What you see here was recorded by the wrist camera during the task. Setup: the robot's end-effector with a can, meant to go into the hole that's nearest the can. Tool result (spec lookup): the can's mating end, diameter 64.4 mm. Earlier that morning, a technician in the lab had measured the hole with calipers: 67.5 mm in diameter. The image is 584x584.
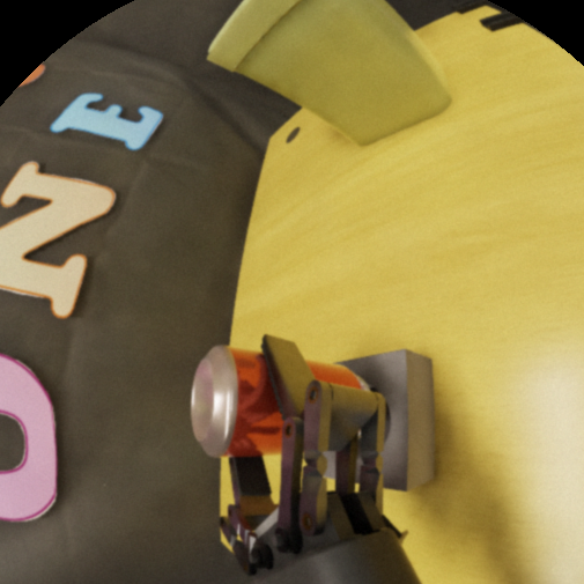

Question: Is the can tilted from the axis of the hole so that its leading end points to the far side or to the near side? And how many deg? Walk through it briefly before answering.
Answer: If it were straight, the can would be seen about 41° from end-on
It's seen about 44° from end-on
Its back end leans 44 - 41 = 3° to the far side, so its leading end points to the near side
Answer: Near side, 3 degrees
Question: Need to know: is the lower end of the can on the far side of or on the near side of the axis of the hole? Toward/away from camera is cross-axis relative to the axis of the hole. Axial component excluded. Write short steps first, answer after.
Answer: Leading end at (347,407), hole at (357,421)
Gap along the axis ≈ 25.7 mm
Pushed straight in, it lands at (366,408)
Its miss has a component of 8.8 px to the near side
Scale that way ≈ 0.91 px/mm
Offset = 8.8 / 0.91 = 9.7 mm
Answer: Near side
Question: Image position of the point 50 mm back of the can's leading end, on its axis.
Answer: (295,405)
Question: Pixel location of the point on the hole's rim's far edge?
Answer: (330,420)
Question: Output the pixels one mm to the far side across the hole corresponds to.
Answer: 0.9
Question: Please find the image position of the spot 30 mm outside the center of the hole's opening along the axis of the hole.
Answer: (334,421)
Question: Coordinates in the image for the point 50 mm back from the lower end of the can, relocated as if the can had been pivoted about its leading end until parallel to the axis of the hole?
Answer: (297,405)
